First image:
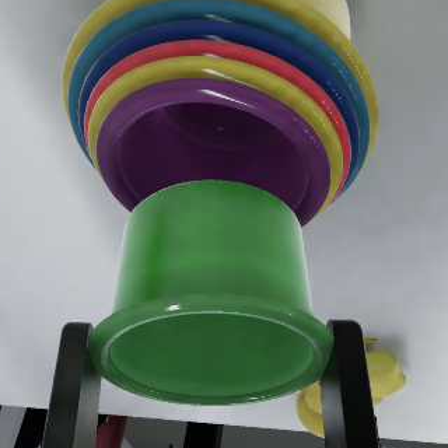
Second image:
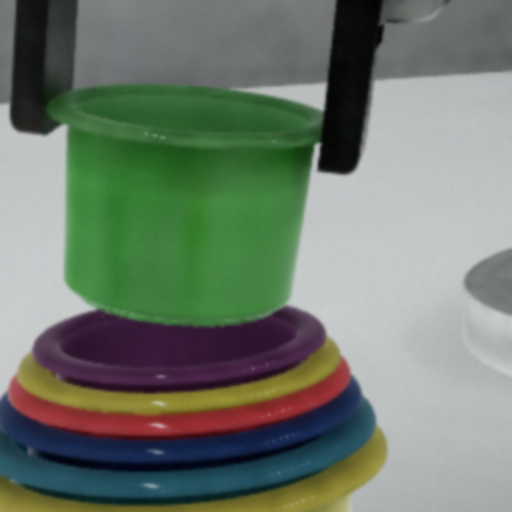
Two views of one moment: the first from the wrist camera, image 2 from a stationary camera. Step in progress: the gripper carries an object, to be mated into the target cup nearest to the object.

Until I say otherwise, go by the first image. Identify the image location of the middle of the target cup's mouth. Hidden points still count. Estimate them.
(210, 180)
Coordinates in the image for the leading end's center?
(213, 232)
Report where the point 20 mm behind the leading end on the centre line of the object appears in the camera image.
(212, 299)
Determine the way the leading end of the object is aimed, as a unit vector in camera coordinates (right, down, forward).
[0.00, -0.85, 0.53]
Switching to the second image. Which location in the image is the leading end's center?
(176, 296)
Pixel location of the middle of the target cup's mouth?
(177, 330)
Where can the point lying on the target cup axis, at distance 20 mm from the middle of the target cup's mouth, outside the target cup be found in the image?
(172, 233)
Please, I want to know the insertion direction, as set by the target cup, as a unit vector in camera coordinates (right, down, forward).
[0.08, 0.94, 0.32]
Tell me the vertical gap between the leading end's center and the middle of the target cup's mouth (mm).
9.3
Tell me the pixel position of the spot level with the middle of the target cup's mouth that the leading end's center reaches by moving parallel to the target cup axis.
(178, 342)
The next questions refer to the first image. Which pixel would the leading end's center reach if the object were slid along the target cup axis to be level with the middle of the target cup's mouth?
(218, 203)
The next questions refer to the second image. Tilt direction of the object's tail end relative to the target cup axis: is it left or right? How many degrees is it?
8° right
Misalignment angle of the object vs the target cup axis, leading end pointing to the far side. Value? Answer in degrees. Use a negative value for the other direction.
2
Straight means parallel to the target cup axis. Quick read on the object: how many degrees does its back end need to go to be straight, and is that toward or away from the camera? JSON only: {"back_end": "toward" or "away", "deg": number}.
{"back_end": "away", "deg": 2}
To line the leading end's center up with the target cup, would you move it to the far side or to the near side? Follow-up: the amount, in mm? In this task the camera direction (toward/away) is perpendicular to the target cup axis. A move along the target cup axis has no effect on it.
8.9 mm to the far side
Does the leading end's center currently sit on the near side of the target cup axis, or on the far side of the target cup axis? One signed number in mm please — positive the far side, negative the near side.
-8.9
